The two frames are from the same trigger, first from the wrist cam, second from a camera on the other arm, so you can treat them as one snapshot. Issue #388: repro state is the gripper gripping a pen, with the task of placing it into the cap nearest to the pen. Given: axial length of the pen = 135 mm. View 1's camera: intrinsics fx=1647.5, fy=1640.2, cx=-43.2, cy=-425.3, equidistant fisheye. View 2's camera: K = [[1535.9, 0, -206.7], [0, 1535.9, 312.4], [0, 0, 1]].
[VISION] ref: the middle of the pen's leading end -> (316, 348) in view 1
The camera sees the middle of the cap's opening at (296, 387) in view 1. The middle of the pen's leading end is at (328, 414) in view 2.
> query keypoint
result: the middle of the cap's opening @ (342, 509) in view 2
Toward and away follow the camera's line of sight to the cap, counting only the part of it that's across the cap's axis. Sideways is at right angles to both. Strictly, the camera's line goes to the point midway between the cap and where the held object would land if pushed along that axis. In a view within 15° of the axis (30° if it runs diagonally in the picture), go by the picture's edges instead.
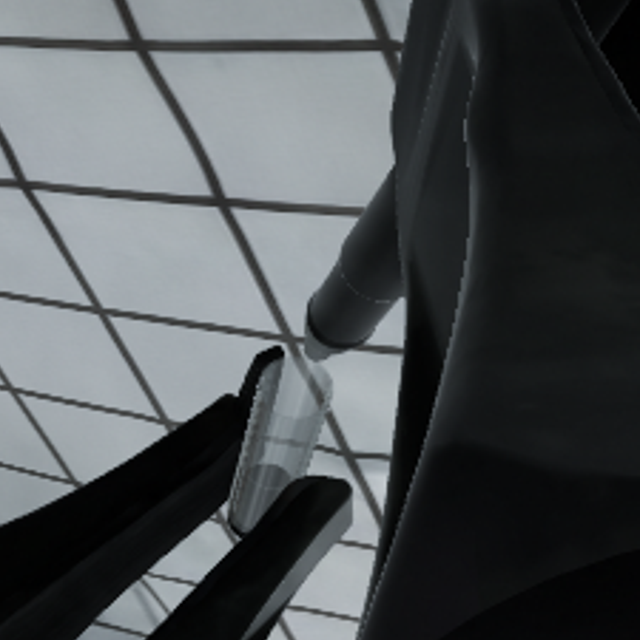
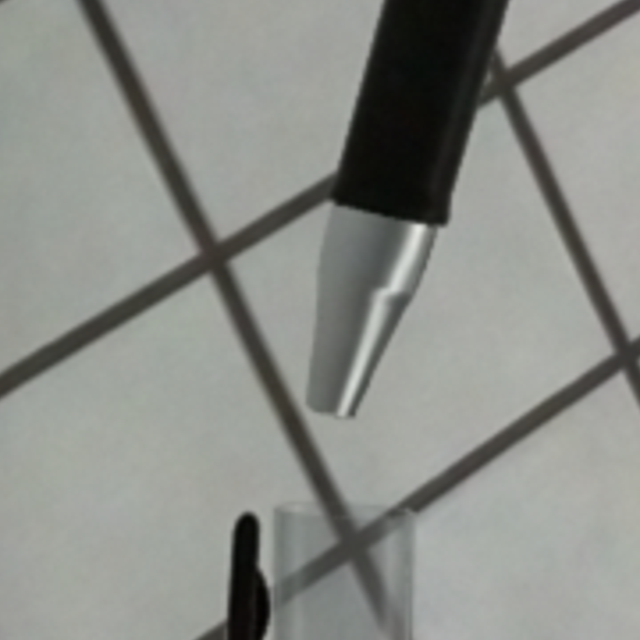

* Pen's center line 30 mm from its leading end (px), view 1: (368, 279)
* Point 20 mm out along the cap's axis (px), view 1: (318, 309)
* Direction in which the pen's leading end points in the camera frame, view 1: [0.00, 0.66, 0.75]
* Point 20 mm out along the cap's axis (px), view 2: (345, 234)
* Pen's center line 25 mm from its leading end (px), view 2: (421, 82)
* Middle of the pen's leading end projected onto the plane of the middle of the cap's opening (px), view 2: (327, 505)
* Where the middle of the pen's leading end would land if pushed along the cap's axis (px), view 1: (309, 374)
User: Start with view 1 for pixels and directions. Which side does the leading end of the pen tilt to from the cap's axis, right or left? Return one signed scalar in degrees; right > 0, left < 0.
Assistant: -6
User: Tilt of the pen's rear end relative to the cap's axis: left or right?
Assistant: Right
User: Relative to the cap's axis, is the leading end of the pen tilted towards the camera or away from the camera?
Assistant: Away
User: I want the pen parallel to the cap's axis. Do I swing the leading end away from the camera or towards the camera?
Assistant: Towards
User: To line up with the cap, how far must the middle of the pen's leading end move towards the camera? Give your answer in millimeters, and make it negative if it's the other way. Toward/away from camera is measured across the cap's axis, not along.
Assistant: 2.4
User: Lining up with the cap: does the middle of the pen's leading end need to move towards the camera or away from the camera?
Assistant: Towards
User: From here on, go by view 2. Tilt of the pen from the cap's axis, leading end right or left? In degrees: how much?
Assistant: Left, 14°
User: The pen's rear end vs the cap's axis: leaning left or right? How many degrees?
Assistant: Right, 14°
